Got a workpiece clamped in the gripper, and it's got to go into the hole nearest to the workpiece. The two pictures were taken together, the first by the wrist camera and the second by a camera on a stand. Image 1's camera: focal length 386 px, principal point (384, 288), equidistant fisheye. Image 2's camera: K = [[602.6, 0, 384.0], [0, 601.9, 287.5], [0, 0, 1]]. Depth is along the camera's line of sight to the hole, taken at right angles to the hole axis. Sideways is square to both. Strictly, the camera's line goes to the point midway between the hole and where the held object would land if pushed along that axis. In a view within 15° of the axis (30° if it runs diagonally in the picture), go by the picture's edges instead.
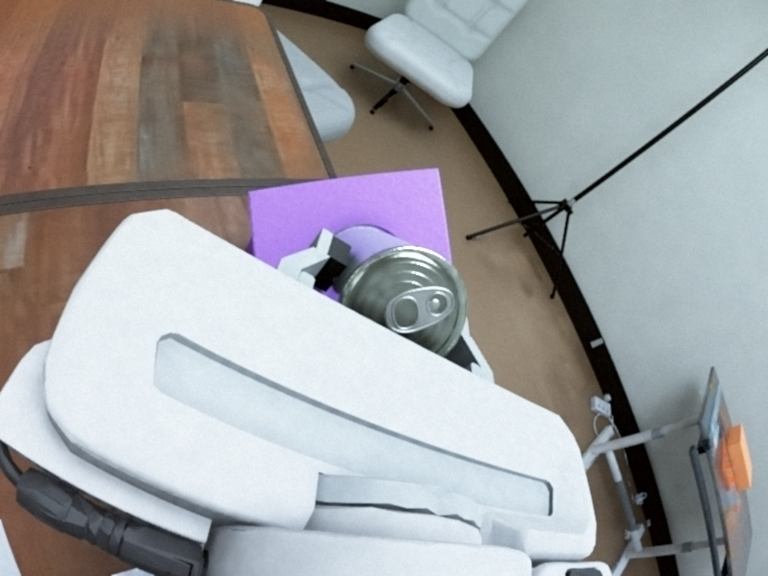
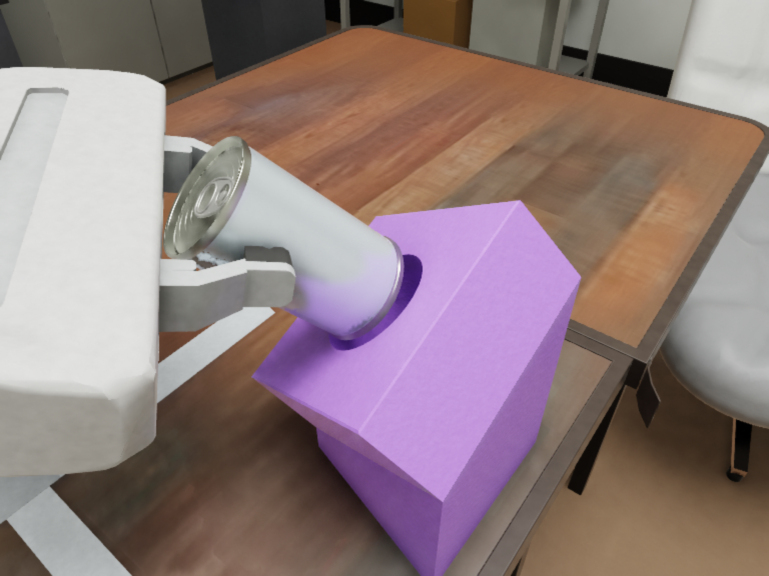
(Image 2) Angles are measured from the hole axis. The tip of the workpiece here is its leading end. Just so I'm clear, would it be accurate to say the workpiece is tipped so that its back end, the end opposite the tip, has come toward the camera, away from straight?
Yes
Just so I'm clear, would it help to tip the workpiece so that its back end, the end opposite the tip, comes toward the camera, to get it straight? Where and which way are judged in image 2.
No
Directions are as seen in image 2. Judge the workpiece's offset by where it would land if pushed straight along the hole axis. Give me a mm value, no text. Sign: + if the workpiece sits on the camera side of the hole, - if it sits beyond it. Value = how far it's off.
-2.6
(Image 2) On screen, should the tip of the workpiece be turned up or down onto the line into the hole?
down
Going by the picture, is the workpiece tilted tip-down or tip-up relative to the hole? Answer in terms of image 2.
tip-up
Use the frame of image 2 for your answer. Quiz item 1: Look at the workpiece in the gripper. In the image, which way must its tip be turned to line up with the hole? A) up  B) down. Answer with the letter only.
B
